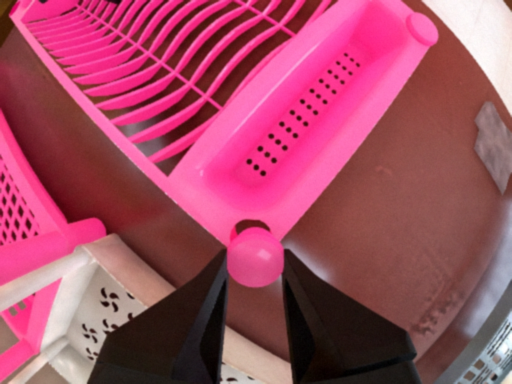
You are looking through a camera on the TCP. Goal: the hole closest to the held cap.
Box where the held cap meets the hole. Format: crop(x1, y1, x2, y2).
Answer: crop(200, 180, 300, 280)
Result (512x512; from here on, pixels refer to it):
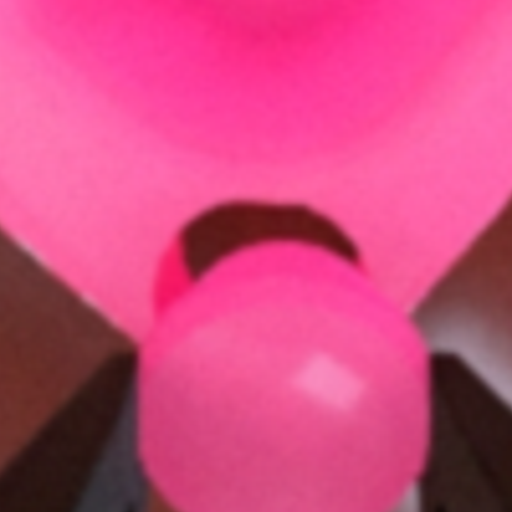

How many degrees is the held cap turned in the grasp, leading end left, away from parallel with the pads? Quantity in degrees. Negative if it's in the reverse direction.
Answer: 0

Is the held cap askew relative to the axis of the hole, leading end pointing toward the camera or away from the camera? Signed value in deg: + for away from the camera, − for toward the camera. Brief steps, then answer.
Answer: If it were straight, the held cap would be seen about 17° from end-on
It's seen about 28° from end-on
Its rear end leans 28 - 17 = 11° away from the camera, so its leading end points toward the camera
Answer: -11

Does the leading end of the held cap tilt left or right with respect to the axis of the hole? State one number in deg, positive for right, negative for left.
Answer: -2

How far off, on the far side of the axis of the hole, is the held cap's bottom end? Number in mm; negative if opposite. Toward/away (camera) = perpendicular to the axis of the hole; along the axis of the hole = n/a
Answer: 2.7

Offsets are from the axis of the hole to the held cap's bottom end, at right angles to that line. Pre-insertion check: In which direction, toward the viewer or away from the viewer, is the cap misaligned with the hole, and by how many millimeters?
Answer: Away from the viewer, 2.7 mm

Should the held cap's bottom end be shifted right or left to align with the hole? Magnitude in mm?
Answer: left, 2.5 mm

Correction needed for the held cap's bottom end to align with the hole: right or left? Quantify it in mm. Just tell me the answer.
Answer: left, 2.5 mm
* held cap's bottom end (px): (283, 335)
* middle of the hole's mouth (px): (262, 302)
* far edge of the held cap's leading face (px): (275, 422)
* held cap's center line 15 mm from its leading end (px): (283, 407)
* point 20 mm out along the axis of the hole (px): (255, 357)
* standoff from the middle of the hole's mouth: 3.3 mm
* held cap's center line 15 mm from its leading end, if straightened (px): (281, 380)
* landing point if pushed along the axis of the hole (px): (283, 327)
